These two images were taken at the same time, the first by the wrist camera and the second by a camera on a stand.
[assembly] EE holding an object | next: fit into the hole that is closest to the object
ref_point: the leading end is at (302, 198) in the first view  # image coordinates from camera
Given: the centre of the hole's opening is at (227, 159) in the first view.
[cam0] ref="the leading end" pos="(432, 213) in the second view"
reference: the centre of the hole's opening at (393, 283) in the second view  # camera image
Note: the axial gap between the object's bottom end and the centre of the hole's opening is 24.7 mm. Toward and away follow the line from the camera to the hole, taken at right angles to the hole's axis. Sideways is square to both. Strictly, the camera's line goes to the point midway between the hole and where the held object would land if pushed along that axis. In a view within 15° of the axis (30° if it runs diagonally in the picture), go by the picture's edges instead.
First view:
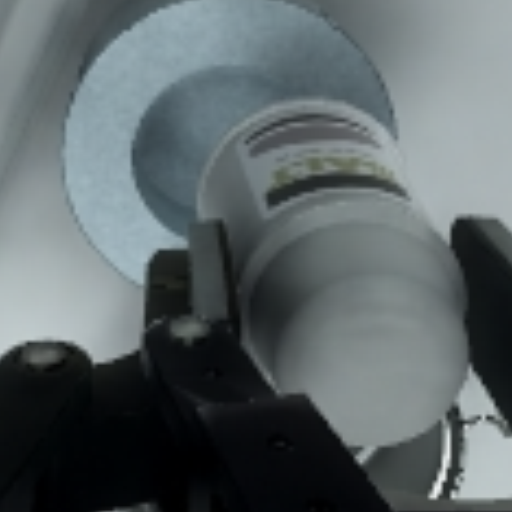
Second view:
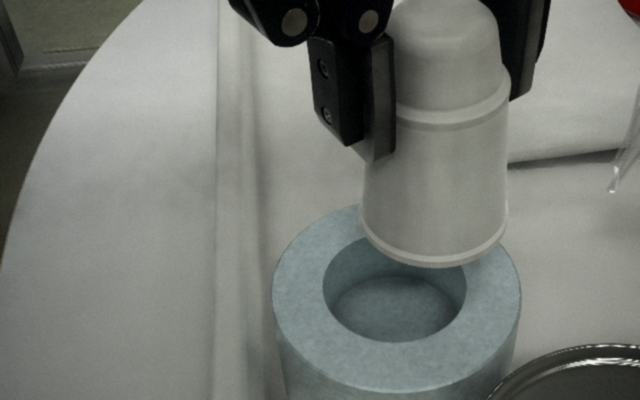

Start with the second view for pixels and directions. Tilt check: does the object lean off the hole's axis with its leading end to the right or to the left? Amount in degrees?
0°
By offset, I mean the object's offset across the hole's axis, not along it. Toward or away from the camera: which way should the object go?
Toward the camera
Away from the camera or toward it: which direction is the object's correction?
Toward the camera.
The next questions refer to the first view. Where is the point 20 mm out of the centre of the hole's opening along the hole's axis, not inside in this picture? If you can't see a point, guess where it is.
(235, 188)
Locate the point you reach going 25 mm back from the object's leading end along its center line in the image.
(322, 246)
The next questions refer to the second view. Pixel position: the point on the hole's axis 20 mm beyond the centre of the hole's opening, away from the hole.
(393, 241)
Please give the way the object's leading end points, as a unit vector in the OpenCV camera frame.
[0.07, 0.72, 0.69]
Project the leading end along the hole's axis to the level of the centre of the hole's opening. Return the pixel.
(430, 266)
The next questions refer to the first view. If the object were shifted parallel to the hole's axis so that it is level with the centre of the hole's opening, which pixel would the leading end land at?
(286, 161)
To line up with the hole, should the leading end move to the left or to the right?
Left
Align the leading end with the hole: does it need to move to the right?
No
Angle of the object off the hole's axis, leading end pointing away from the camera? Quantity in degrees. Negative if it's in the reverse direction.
0
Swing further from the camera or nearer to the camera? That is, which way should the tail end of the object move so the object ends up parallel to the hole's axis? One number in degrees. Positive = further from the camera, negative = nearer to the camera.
0
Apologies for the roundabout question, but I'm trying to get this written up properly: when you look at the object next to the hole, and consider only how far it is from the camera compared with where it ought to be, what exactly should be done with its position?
Move it closer to the camera
